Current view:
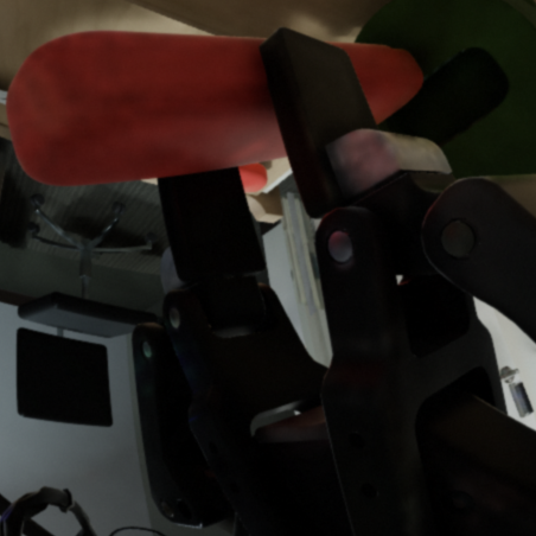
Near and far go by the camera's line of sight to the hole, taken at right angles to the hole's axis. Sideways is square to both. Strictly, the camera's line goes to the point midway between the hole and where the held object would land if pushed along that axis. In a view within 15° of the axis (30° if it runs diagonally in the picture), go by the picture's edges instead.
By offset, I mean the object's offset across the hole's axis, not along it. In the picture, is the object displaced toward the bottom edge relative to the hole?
No
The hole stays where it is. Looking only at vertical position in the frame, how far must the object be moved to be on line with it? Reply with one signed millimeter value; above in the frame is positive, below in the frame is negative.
-13.9 mm
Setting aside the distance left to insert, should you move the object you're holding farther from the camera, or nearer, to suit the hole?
Nearer
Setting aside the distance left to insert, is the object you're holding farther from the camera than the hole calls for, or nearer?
Farther
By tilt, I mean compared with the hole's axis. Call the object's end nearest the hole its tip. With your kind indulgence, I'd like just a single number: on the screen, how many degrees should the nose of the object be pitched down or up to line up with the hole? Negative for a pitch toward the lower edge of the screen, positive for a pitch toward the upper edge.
+8°
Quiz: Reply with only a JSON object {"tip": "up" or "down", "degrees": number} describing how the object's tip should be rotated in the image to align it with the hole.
{"tip": "up", "degrees": 8}
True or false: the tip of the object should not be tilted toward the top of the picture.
False
